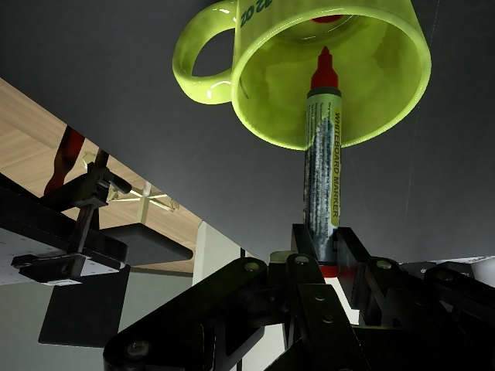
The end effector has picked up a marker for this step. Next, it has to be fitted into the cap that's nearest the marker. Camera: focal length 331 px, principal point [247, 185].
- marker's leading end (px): [325, 46]
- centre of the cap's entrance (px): [325, 16]
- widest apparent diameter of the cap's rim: 30 px
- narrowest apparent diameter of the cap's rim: 13 px
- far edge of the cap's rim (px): [325, 22]
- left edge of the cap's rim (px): [310, 17]
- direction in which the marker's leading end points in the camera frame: [0.06, -0.99, 0.14]
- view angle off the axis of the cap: 65.6°
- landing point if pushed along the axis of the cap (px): [326, 20]
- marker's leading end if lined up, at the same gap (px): [325, 42]

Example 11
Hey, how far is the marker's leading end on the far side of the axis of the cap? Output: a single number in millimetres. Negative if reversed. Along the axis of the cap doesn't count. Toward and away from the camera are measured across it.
4.8

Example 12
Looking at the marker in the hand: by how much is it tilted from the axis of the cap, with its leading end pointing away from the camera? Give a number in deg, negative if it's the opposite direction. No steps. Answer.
10.6

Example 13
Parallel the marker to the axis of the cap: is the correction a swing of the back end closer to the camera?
no
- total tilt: 10.6°
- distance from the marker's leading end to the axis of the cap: 4.8 mm
